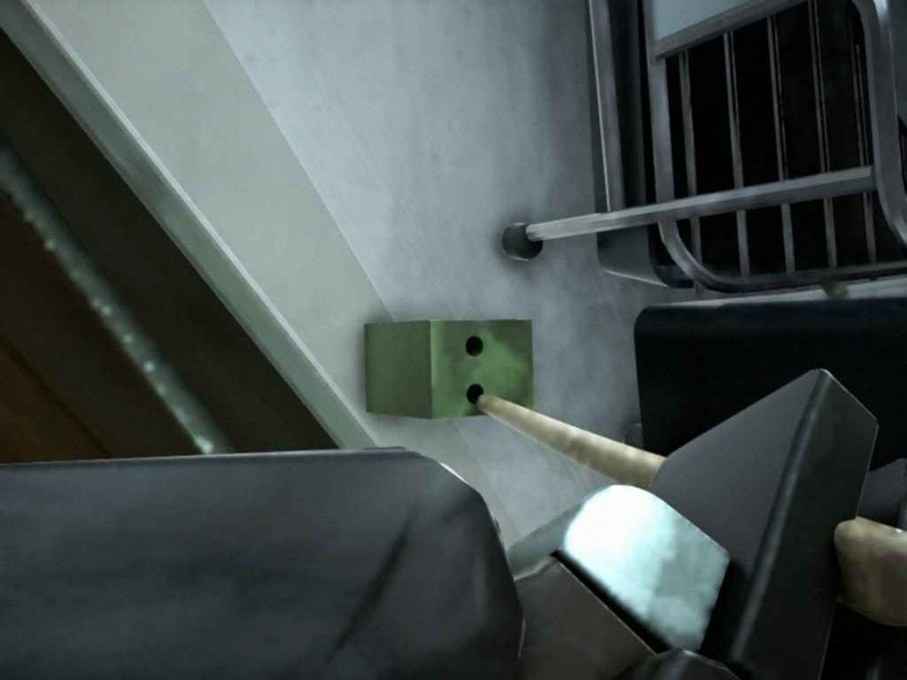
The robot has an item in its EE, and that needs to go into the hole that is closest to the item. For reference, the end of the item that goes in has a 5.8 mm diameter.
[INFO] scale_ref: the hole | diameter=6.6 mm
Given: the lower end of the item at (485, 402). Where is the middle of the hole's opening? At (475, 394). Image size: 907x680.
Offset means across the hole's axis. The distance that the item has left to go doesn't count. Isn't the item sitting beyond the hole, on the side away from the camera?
Yes

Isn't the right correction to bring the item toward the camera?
Yes

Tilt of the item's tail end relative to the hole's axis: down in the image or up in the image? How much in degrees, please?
down, 2°

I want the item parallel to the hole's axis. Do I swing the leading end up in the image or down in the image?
down

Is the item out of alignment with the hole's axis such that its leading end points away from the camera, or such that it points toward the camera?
away

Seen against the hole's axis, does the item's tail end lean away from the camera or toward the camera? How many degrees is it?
toward, 27°

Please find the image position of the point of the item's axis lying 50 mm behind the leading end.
(508, 412)

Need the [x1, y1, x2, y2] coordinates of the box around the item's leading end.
[476, 393, 494, 411]

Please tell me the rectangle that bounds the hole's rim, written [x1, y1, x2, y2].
[466, 383, 483, 404]

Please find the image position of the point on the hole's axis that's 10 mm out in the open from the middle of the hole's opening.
(493, 395)

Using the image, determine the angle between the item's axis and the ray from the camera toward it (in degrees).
8°

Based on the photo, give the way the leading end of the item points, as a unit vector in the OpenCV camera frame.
[-0.09, 0.01, 1.00]

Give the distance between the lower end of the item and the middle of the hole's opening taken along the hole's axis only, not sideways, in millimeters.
2 mm

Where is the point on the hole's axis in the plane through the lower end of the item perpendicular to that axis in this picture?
(478, 394)

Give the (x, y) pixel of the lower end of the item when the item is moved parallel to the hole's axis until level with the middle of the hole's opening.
(481, 402)
